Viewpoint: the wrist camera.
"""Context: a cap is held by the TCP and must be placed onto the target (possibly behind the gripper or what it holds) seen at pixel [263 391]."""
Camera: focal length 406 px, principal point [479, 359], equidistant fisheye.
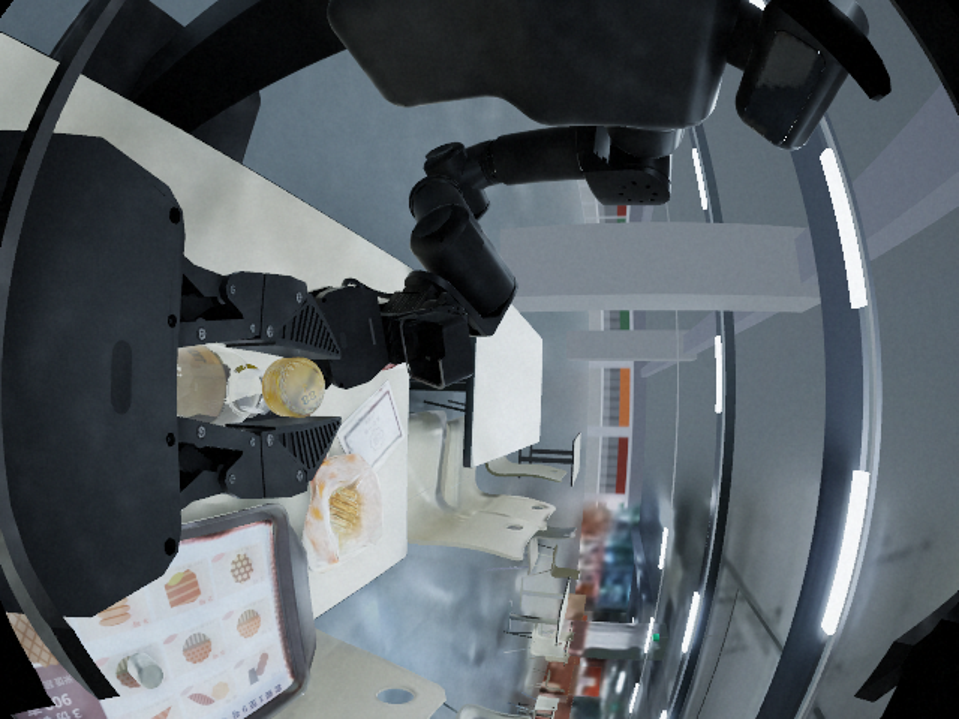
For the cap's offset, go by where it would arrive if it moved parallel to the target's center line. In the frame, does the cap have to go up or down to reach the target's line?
It has to go down in the frame.
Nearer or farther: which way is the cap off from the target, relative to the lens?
Nearer
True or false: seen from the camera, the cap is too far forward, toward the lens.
True
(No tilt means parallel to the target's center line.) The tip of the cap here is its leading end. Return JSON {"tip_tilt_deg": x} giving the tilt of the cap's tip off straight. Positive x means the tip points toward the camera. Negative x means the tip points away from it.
{"tip_tilt_deg": -12}
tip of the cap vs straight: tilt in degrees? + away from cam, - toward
+12°
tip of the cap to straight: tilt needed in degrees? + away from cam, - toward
-12°
